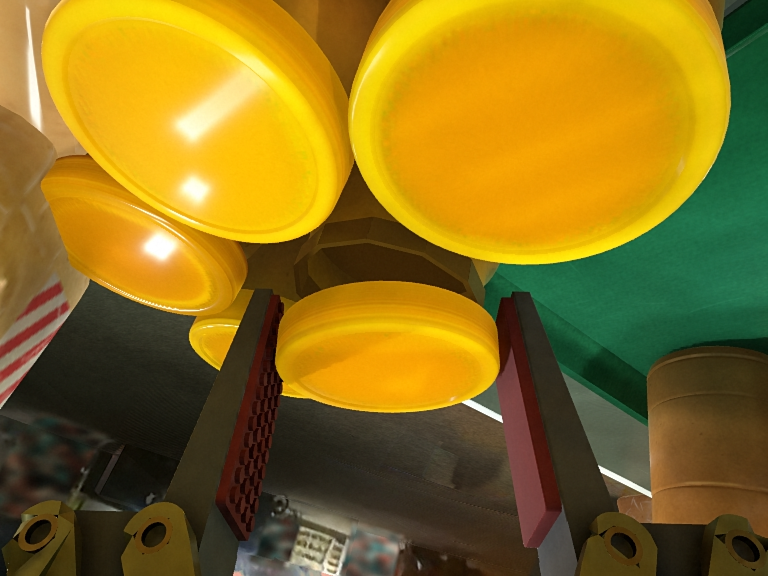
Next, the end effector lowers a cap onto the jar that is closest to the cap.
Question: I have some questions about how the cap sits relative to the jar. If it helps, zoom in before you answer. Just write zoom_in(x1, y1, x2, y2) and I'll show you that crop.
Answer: zoom_in(150, 120, 570, 540)
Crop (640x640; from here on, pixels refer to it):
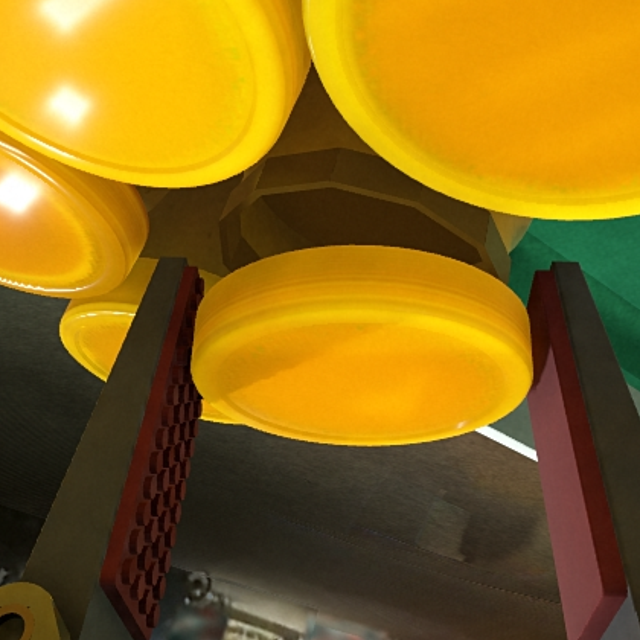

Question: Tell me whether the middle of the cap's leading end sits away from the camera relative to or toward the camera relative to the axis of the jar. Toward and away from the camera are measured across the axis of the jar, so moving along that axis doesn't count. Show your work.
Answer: Leading end at (362, 337), jar at (357, 278)
Gap along the axis ≈ 8.2 mm
Pushed straight on, it lands at (372, 299)
Its miss has a component of 15.9 px away from the camera
Scale that way ≈ 2.77 px/mm
Offset = 15.9 / 2.77 = 5.7 mm
=> Away

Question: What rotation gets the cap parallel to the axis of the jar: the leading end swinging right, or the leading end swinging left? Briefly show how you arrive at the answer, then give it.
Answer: Leading end at (362, 337)
10 mm back along its center line: (361, 389)
If it were straight, that would be at (349, 388)
The difference has a component of 12.2 px right
At about 5.82 px/mm, that's 12.2 / 5.82 = 2.1 mm
Its tail end leans asin(2.1 / 10) = 12° that way, so its leading end points left
=> Right

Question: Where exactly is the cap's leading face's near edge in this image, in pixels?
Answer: (388, 246)

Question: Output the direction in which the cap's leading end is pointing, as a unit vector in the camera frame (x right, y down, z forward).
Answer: [0.02, -0.83, 0.55]
